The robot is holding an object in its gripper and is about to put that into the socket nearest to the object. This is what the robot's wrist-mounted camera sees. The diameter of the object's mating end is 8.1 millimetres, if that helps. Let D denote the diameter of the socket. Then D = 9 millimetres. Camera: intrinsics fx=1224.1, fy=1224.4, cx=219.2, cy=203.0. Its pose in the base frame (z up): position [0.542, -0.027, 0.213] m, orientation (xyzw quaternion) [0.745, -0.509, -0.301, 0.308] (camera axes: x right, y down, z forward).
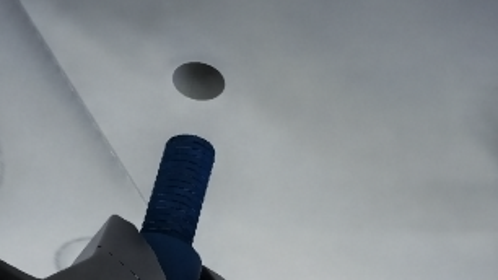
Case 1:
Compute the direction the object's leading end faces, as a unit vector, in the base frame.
[0.11, -0.04, -0.99]
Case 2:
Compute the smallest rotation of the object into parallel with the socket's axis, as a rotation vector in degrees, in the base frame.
[2, 6, 0]
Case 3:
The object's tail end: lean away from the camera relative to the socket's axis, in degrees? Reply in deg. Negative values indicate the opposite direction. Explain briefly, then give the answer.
Leading end at (190, 149)
20 mm back along its center line: (161, 254)
If it were straight, that would be at (170, 248)
The difference has a component of 7.8 px away from the camera
At about 3.96 px/mm, that's 7.8 / 3.96 = 2.0 mm
Its tail end leans asin(2.0 / 20) = 6° that way, so its leading end points towards the camera
Answer: 6
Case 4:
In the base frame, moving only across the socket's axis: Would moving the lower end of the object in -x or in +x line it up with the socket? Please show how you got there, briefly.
Move right ≈ -1.0 mm, along [0.15, -0.99, 0.00]
Move away from the camera ≈ 4.6 mm, along [-0.99, -0.15, 0.00]
x: -1.0 × 0.15 + 4.6 × -0.99 = -4.7 mm
Answer: -x
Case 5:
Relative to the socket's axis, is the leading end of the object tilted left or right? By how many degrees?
Right, 3 degrees
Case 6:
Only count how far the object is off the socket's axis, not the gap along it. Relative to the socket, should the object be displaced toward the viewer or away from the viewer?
Away from the viewer
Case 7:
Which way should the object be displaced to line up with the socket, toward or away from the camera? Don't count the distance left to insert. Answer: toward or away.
away
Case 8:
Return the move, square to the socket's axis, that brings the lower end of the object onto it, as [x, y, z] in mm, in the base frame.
[-4.7, 0.3, 0.0]
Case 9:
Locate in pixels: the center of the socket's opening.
(198, 82)
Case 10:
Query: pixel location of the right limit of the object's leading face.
(215, 156)
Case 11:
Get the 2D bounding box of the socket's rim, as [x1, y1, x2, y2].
[172, 63, 224, 100]
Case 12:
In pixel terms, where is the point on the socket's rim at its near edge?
(202, 63)
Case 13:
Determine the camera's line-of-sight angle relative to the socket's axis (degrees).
46 degrees
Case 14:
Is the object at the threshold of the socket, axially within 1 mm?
No
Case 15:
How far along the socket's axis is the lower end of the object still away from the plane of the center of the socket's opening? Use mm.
19.5 mm
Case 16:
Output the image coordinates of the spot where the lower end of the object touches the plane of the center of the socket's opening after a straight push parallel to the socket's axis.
(208, 64)
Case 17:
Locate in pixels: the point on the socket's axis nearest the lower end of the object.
(180, 166)
